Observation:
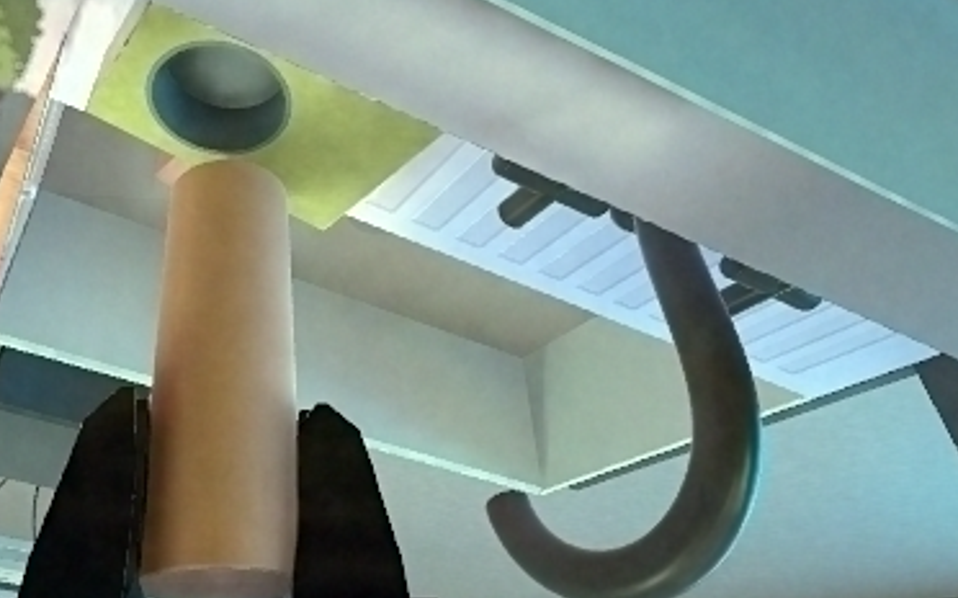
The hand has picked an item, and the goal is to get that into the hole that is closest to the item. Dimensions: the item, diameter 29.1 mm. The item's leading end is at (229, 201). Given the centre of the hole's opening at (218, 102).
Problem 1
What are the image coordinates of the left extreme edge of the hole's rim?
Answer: (151, 89)

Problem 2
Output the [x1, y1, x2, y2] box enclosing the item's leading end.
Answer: [170, 158, 287, 238]

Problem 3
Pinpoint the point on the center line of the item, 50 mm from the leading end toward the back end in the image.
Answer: (224, 382)

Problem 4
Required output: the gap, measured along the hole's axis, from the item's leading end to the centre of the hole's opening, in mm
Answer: 15.3 mm

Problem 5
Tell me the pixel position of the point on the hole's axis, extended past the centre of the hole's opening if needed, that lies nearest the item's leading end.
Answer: (210, 146)

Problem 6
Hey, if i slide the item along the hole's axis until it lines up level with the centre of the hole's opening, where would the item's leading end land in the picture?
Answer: (236, 157)

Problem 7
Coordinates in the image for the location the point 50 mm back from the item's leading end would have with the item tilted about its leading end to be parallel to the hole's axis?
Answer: (200, 383)

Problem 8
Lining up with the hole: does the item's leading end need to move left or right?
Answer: left

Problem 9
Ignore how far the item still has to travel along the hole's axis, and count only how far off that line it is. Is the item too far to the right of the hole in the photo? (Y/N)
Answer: Y

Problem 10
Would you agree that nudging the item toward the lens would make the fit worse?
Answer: No

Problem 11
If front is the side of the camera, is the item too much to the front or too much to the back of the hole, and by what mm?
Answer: Too much to the back, 17.5 mm.

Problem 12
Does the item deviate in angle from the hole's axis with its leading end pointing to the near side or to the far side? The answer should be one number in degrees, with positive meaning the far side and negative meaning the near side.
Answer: 2.0

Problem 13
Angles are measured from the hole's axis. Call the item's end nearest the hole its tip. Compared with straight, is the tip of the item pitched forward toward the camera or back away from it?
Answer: The tip is pitched back away from the camera.

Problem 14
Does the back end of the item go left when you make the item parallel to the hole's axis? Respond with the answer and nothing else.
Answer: yes

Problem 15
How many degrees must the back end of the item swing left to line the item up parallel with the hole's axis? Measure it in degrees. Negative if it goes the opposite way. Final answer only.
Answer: 5.5

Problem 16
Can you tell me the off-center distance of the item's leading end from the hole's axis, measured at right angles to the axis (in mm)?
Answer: 18.7 mm
